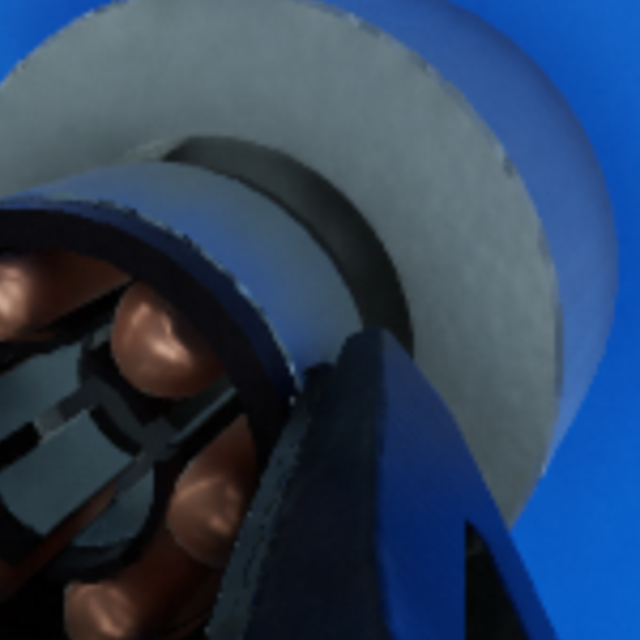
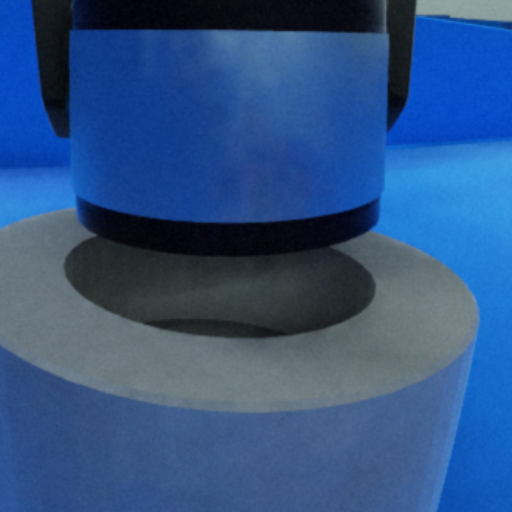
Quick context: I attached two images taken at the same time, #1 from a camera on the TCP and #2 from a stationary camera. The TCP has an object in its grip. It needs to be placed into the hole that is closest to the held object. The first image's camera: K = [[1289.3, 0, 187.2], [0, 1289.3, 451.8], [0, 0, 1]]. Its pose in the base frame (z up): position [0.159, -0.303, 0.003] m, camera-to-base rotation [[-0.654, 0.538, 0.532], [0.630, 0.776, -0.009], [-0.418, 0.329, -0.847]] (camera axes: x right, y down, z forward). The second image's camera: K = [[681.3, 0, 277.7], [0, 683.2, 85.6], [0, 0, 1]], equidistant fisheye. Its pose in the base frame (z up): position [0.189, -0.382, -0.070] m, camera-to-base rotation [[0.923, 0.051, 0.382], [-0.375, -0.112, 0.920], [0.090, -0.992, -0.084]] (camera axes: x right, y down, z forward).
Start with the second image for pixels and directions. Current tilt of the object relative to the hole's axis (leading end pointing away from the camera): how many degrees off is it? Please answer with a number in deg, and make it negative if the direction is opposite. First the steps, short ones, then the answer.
If it were straight, the object would be seen about 75° from end-on
It's seen about 75° from end-on
Its rear end leans 75 - 75 = 0°
Final answer: 0

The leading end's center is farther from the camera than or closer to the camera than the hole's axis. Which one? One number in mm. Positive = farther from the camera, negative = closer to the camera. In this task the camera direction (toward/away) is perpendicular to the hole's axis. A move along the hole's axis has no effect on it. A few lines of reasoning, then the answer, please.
The second image: leading end at [228, 208], hole at [220, 268]
The first image: leading end at [174, 370], hole at [213, 345]
Let g be the gap along the axis, d the offset away from the second image's camera, and s the offset to the right in the second image
s ≈ 0.4 mm
In the second image it looks 7.0 mm out along the axis: 0.94 g + 0.35 d = 7.0
In the first image it looks 0.1 mm across the axis (down is positive): 0.98 d - 0.2 s = 0.1
Solving: g = 7.4 mm, d = 0.2 mm
Final answer: 0.2

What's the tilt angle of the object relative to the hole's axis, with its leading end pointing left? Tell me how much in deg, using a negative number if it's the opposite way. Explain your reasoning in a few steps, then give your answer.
Leading end at [228, 208]
20 mm back along its center line: [229, 34]
If it were straight, that would be at [242, 34]
The difference has a component of 13.3 px left
At about 8.92 px/mm, that's 13.3 / 8.92 = 1.5 mm
Its rear end leans asin(1.5 / 20) = 4° that way, so its leading end points right
Final answer: -4
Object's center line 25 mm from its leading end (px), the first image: [41, 470]
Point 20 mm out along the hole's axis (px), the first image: [107, 413]
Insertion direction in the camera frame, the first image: [0.42, -0.33, 0.85]
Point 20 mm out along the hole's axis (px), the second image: [233, 100]
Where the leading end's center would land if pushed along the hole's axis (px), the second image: [223, 268]
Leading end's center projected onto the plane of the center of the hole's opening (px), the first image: [210, 347]

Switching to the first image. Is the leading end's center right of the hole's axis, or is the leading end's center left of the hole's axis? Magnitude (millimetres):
Left, 0.3 mm
